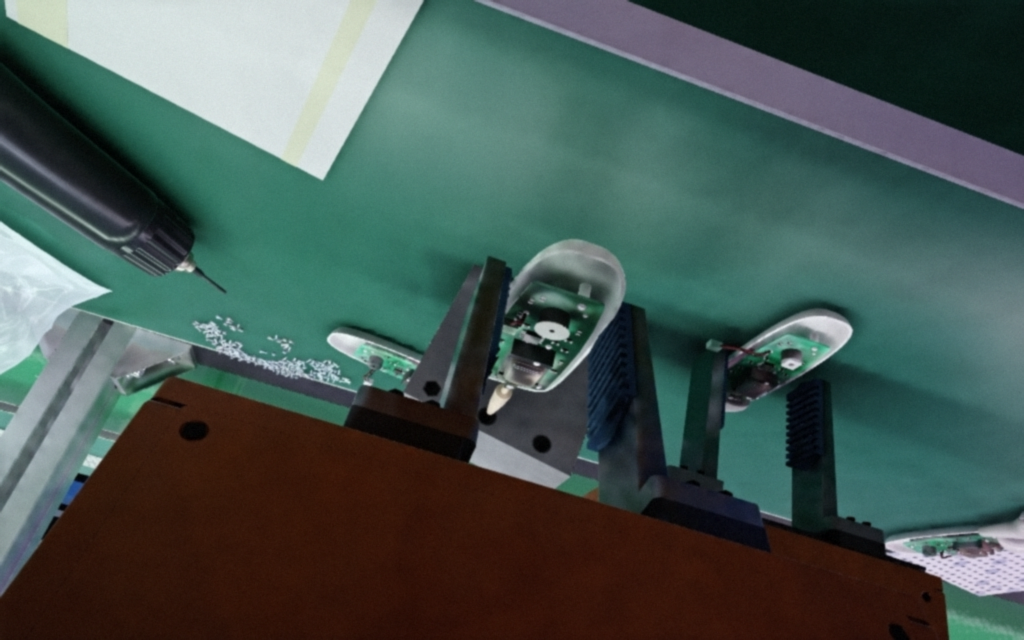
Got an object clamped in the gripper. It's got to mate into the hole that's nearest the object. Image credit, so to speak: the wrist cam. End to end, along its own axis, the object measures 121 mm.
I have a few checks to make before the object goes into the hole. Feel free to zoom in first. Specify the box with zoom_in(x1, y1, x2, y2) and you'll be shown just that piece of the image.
zoom_in(420, 360, 520, 460)
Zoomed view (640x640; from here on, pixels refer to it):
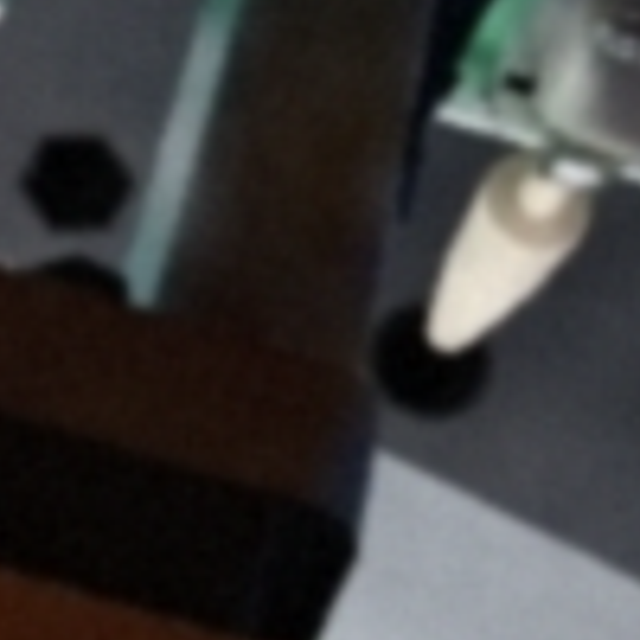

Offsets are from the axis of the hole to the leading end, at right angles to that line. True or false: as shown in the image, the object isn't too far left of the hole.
False

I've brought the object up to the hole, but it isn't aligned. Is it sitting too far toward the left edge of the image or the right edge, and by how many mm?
The left edge, 1.0 mm

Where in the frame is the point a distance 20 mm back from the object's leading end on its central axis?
(520, 225)

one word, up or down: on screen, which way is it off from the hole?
down

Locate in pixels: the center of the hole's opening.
(429, 360)

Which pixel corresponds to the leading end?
(447, 332)

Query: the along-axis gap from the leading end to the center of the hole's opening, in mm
10.3

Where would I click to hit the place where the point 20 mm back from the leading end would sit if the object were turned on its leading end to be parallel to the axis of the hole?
(519, 224)
